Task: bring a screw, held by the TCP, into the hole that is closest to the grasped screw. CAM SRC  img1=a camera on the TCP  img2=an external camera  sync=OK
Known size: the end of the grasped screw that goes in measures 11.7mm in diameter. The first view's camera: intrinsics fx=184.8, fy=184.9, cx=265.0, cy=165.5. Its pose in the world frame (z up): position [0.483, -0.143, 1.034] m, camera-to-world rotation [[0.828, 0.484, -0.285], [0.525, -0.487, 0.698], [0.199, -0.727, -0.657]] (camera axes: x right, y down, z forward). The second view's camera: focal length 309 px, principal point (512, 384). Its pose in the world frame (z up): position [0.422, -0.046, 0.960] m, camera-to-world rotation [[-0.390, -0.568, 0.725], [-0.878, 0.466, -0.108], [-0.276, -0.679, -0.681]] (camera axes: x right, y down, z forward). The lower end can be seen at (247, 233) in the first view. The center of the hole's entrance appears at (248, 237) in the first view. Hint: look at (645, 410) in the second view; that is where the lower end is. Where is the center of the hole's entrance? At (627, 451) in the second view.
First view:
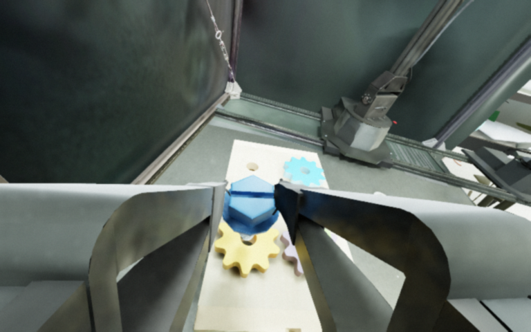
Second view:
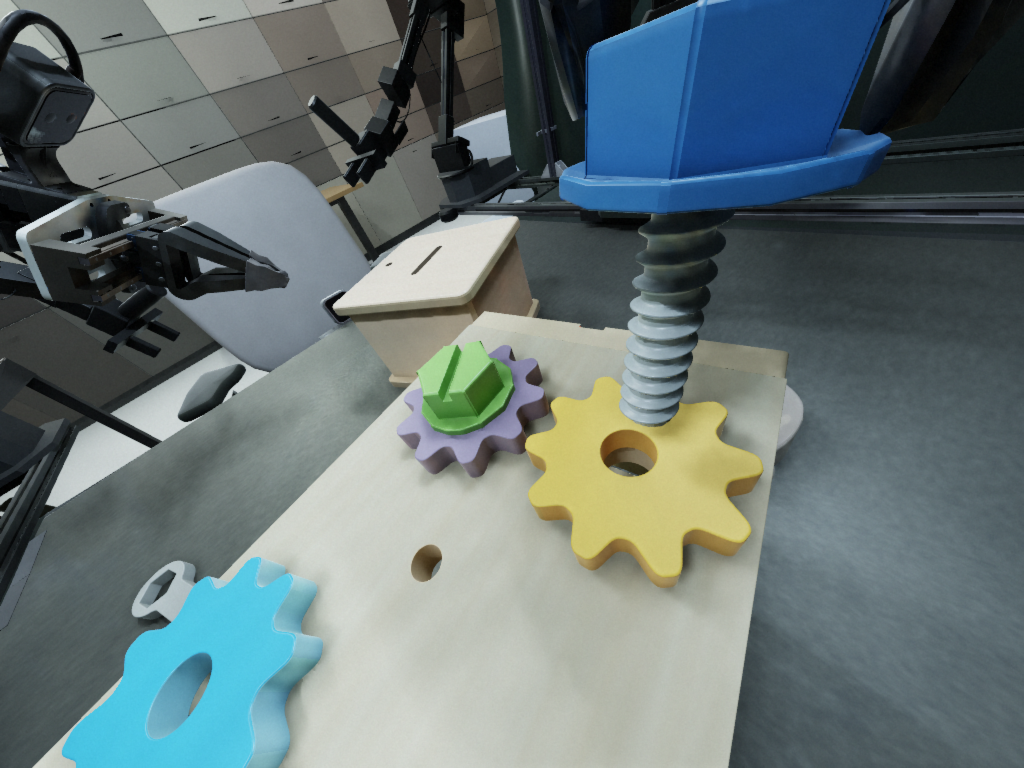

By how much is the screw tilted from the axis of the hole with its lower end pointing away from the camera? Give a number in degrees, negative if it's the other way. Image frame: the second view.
-7
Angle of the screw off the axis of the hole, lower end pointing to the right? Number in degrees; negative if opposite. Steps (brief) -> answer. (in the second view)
Lower end at (645, 410)
50 mm back along its center line: (700, 116)
If it were straight, that would be at (652, 135)
The difference has a component of 54.9 px to the right
At about 10.11 px/mm, that's 54.9 / 10.11 = 5.4 mm
Its back end leans asin(5.4 / 50) = 6° that way, so its lower end points to the left
Answer: -6
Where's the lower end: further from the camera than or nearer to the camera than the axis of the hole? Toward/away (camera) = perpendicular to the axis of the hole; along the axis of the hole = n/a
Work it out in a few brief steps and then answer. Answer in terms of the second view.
The second view: lower end at (645, 410), hole at (627, 451)
The first view: lower end at (247, 233), hole at (248, 237)
Let g be the gap along the axis, d the offset away from the second view's camera, and s the offset to the right in the second view
s ≈ 3.8 mm
In the second view it looks 9.0 mm out along the axis: 0.52 g + 0.85 d - 0.04 s = 9.0
In the first view it looks 2.2 mm out along the axis: 0.46 g - 0.77 d - 0.45 s = 2.2
Solving: g = 13.1 mm, d = 2.8 mm
Answer: Further
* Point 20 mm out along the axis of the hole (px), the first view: (252, 224)
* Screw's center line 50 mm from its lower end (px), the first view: (252, 202)
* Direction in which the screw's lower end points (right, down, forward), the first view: [-0.13, 0.63, 0.77]
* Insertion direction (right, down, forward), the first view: [-0.20, 0.73, 0.66]
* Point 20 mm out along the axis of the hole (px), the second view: (625, 400)
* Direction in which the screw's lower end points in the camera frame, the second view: [0.14, 0.76, 0.64]
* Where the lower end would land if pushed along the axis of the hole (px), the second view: (644, 443)
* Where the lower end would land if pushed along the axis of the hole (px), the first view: (245, 241)
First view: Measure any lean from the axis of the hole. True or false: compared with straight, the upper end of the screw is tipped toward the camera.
True
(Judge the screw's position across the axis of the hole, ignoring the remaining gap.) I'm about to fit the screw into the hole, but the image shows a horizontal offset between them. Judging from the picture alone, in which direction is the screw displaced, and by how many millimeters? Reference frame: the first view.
Left, 1.9 mm.
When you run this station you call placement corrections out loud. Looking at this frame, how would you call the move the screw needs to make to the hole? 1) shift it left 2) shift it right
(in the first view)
2
